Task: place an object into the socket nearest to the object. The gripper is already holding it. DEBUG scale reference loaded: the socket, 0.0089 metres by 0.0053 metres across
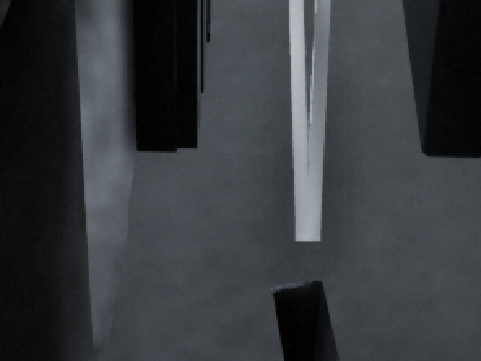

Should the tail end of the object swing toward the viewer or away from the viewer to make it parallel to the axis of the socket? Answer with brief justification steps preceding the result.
If it were straight, the object would be seen about 37° from end-on
It's seen about 57° from end-on
Its tail end leans 57 - 37 = 20° away from the viewer, so its leading end points toward the viewer
Final answer: Toward
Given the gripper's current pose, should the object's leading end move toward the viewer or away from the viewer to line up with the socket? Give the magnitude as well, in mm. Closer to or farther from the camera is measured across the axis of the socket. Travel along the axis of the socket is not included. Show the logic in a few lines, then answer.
Leading end at (308, 223), socket at (304, 322)
Gap along the axis ≈ 3.2 mm
Pushed straight in, it lands at (306, 243)
Its miss has a component of 78.5 px away from the viewer
Scale that way ≈ 8.77 px/mm
Offset = 78.5 / 8.77 = 9.0 mm
Final answer: Toward, 9.0 mm
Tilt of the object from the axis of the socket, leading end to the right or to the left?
Right
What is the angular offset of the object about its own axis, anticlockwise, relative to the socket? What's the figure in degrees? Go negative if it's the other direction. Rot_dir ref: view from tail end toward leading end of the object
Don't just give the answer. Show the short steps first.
Across its leading end, its midline runs from (295, 223) to (320, 223)
Matched to the socket, that would run from (295, 225) to (320, 222)
So it's rolled about 12° clockwise
Final answer: -12
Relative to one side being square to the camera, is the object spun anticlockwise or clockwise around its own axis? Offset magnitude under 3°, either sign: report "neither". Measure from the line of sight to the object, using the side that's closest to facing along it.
neither
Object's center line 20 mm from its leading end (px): (309, 45)
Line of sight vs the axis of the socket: 33°
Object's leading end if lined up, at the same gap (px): (306, 302)
